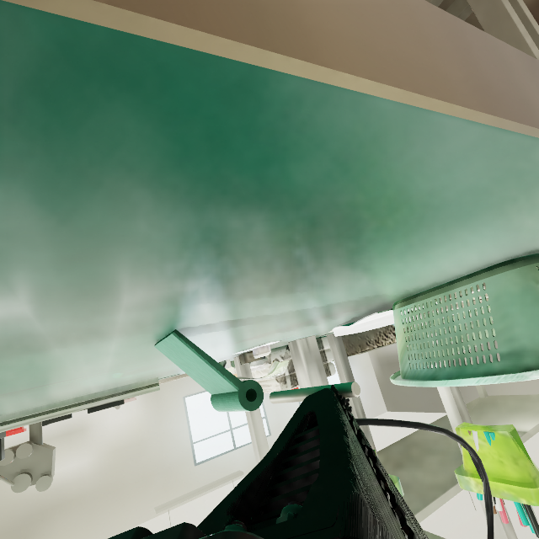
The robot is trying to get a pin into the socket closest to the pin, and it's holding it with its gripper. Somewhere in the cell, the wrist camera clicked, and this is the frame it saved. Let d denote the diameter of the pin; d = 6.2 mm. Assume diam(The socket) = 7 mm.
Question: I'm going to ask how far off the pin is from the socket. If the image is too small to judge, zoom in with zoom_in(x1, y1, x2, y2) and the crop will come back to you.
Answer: zoom_in(220, 330, 320, 430)
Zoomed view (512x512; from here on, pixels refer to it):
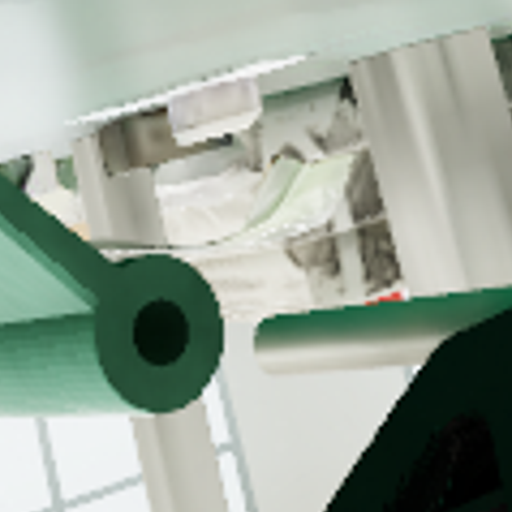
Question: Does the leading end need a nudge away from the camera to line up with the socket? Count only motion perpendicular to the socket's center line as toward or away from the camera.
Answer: no
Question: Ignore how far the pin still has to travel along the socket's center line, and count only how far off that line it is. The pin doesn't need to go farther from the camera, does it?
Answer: No, it doesn't.
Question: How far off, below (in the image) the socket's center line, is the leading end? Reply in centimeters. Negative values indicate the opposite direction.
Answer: +0.24
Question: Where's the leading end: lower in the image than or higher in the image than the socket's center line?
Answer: lower
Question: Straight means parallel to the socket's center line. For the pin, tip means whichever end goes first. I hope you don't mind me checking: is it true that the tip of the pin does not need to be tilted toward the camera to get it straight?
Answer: Yes
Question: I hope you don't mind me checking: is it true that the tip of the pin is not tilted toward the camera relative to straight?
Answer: No
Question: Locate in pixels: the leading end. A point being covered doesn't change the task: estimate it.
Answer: (271, 346)
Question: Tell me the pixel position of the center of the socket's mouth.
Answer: (161, 332)
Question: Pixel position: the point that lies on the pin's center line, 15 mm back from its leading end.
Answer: (368, 336)
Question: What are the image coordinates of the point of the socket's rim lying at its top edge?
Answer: (158, 298)
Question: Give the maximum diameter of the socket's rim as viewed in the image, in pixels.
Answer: 67 px
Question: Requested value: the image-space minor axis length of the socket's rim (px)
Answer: 55 px
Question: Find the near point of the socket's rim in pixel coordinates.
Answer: (132, 335)
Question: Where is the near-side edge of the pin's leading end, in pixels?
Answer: (248, 348)
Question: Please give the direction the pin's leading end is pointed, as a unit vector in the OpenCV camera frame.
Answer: [-0.65, 0.34, 0.68]
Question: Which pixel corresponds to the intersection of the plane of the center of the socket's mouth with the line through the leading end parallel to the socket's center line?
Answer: (226, 350)
